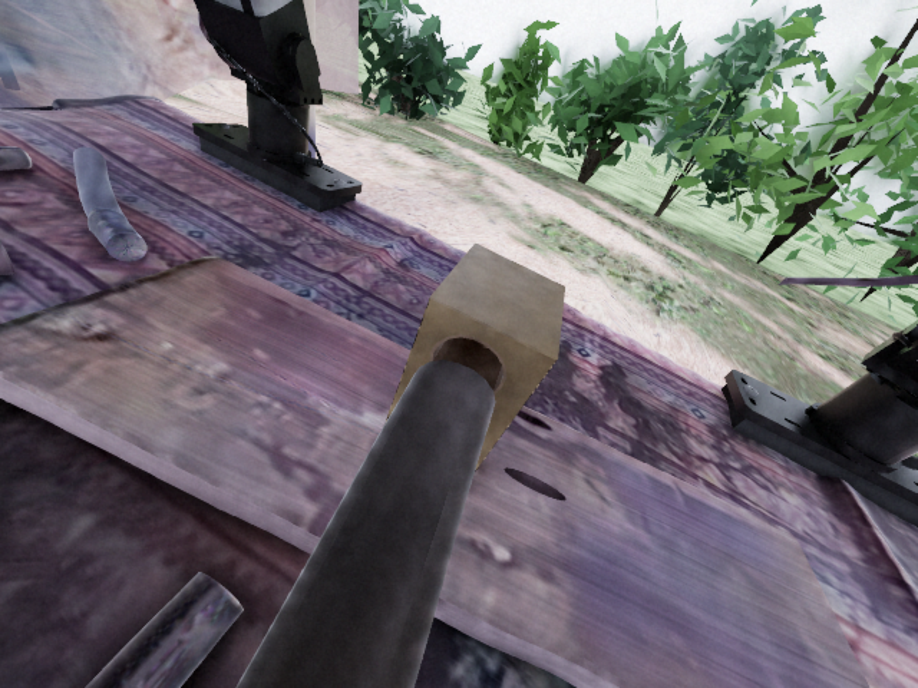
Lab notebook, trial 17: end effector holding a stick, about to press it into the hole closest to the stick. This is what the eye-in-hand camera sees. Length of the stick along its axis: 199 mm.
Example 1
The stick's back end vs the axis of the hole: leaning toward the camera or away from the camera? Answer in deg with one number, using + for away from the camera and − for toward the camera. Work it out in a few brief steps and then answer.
If it were straight, the stick would be seen about 45° from end-on
It's seen about 49° from end-on
Its back end leans 49 - 45 = 4° away from the camera, so its leading end points toward the camera
=> 4

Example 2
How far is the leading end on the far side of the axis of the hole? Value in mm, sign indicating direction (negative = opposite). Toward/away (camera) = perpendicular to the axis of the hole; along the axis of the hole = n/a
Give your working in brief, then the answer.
Leading end at (452,393), hole at (467,368)
Gap along the axis ≈ 24.2 mm
Pushed straight in, it lands at (475,345)
Its miss has a component of 24.9 px toward the camera
Scale that way ≈ 2.36 px/mm
Offset = 24.9 / 2.36 = 10.6 mm
=> -10.6

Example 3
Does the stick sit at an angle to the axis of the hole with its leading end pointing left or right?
left

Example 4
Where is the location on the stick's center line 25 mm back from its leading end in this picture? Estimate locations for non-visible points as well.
(418,475)

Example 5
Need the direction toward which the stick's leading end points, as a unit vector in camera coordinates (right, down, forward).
[0.28, -0.60, 0.75]

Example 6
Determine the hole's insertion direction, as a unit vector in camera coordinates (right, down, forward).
[0.29, -0.53, 0.80]

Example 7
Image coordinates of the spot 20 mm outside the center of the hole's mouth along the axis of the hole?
(448,408)

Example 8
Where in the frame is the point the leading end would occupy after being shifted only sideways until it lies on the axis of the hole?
(444,418)
